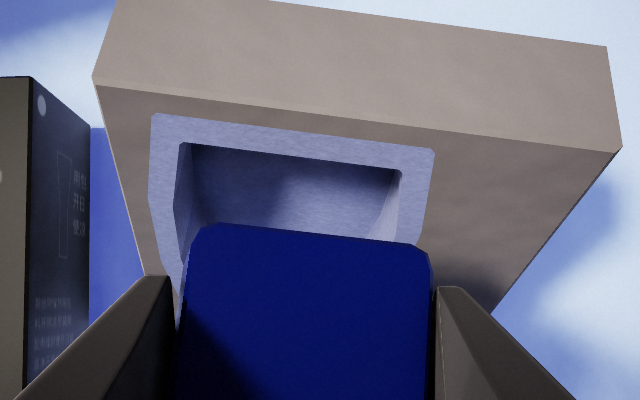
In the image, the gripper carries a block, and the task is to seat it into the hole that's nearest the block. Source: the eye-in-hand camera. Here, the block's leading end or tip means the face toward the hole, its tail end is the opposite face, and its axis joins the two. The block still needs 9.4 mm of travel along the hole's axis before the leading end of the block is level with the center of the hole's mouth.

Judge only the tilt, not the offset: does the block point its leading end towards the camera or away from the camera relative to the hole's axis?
Towards

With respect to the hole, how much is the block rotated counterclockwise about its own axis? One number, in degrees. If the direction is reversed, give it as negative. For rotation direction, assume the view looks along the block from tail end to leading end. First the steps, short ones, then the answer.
Across its leading end, its midline runs from [195, 256] to [400, 278]
Matched to the hole, that would run from [195, 256] to [401, 278]
So it's rolled about 2° clockwise
=> -2

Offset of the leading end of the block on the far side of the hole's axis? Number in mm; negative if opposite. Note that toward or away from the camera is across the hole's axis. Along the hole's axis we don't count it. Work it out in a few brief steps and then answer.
Leading end at [298, 267], hole at [281, 247]
Gap along the axis ≈ 9.4 mm
Pushed straight in, it lands at [305, 211]
Its miss has a component of 38.8 px towards the camera
Scale that way ≈ 3.05 px/mm
Offset = 38.8 / 3.05 = 12.7 mm
=> -12.7

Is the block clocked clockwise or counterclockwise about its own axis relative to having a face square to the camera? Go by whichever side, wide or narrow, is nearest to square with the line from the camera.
Clockwise

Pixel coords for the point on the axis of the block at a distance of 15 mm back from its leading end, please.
[288, 374]

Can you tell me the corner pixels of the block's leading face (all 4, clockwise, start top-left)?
[181, 216], [448, 246], [370, 298], [203, 280]

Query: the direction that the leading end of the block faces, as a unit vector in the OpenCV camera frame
[0.09, -0.96, 0.26]

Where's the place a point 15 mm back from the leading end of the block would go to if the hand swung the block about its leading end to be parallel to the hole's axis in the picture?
[287, 368]
